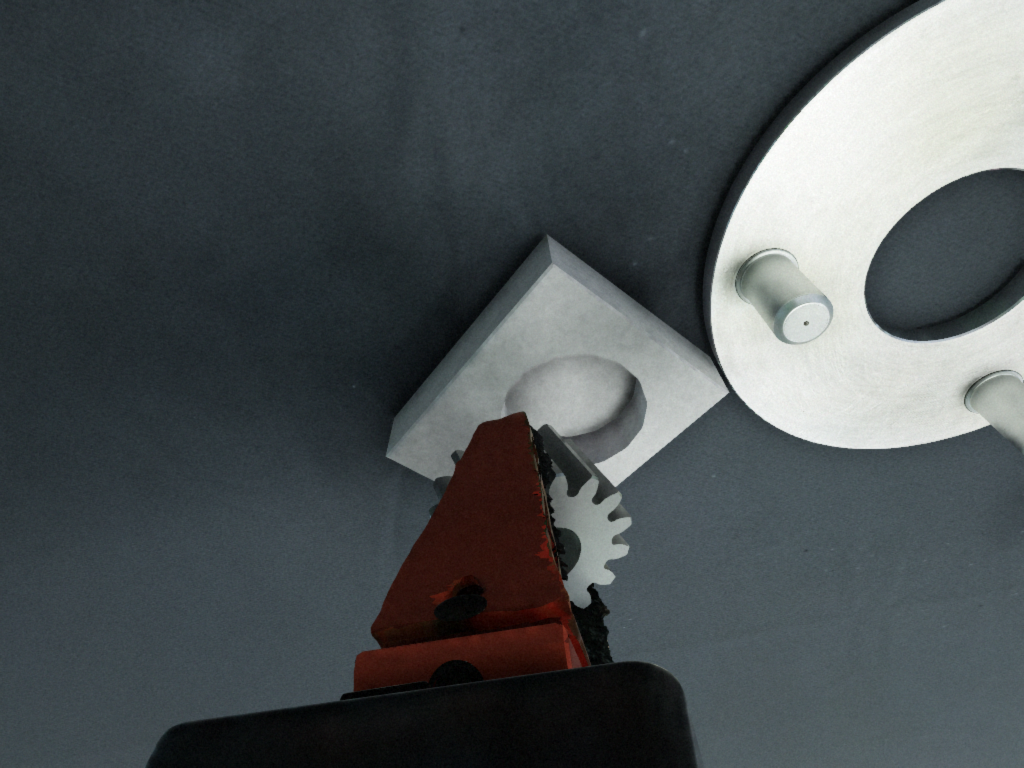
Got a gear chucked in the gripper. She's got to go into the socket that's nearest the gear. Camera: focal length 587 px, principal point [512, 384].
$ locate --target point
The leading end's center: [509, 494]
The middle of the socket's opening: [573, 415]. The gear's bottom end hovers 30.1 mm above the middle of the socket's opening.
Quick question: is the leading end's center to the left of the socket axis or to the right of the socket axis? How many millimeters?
left, 19.9 mm
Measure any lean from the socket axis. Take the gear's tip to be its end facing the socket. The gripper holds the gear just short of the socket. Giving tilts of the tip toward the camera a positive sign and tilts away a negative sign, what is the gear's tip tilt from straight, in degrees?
-9°
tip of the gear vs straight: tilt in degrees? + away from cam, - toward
+9°
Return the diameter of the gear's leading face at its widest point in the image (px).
166 px
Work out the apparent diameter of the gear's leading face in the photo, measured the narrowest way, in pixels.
127 px
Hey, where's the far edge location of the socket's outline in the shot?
[576, 467]
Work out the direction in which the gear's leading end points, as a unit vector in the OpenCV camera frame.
[-0.35, -0.39, 0.85]
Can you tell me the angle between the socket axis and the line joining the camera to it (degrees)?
39 degrees
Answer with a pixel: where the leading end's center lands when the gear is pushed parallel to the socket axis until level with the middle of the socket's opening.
[507, 420]
